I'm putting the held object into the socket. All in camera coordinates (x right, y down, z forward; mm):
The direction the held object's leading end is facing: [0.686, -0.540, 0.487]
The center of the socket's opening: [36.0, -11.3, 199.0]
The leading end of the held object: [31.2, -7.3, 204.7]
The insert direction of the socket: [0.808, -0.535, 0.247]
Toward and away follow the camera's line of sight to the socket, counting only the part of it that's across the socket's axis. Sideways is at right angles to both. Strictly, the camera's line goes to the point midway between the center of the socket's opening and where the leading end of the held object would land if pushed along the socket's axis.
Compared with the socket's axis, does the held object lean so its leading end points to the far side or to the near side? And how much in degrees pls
far side, 15 degrees

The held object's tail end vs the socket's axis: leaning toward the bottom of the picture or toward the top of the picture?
down

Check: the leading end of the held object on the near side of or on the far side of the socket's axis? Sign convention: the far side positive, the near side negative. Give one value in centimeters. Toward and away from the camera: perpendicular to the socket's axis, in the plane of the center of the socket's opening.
+0.7

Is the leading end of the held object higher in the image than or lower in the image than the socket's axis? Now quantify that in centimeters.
0.0 cm
